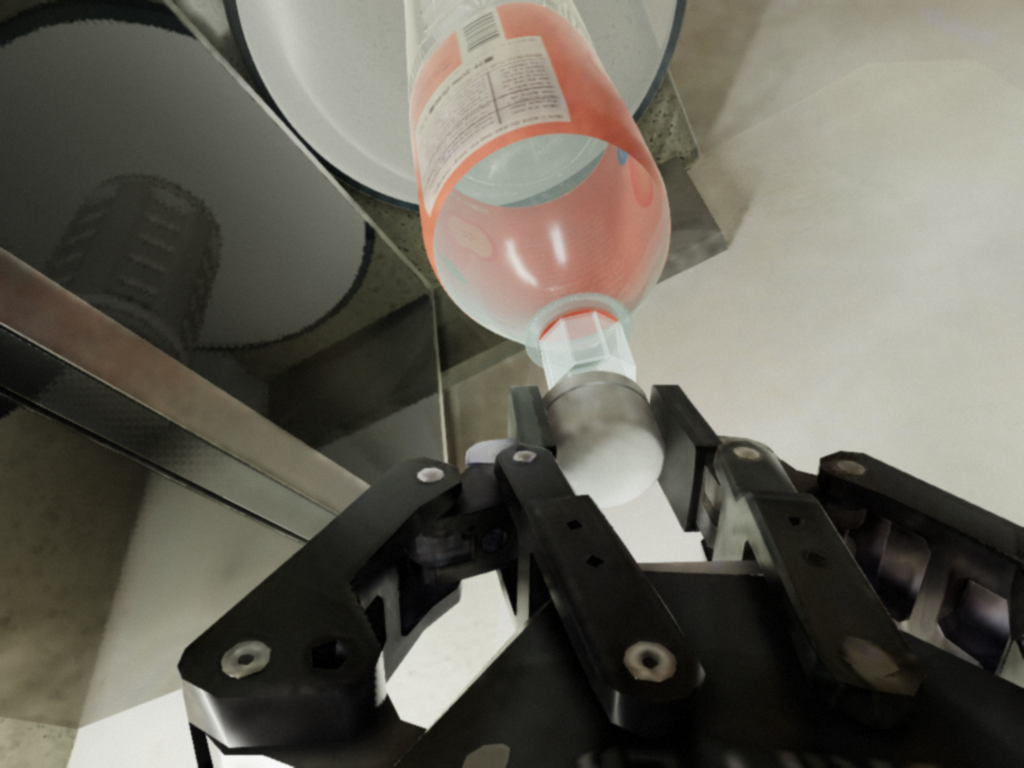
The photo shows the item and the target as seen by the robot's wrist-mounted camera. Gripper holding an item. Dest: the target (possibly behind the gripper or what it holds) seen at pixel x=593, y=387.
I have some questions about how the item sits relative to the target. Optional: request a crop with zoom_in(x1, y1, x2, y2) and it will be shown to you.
zoom_in(490, 310, 690, 510)
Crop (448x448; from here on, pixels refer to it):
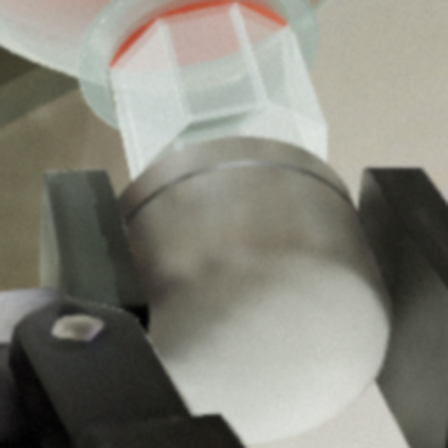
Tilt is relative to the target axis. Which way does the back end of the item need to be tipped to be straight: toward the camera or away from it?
The back end needs to be tipped away from the camera.
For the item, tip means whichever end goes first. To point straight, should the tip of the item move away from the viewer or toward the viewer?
toward
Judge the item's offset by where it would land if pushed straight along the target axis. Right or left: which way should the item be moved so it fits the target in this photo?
right
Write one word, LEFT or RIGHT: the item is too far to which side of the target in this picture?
LEFT
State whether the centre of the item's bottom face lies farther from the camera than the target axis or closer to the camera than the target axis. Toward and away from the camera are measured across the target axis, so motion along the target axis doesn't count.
farther
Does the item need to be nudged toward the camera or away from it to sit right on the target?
Toward it
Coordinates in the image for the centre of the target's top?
(230, 173)
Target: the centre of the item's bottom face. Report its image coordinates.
(228, 240)
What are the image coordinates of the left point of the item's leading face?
(104, 274)
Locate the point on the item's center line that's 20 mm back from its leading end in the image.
(259, 354)
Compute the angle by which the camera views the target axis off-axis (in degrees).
51°
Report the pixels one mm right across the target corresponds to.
8.1
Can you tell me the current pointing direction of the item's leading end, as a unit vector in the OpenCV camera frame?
[-0.07, -0.58, 0.81]
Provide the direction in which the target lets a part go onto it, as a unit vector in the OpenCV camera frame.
[-0.13, -0.74, 0.66]
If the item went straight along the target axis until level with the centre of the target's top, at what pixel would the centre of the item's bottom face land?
(213, 186)
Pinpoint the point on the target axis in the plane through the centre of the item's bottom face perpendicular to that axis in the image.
(245, 227)
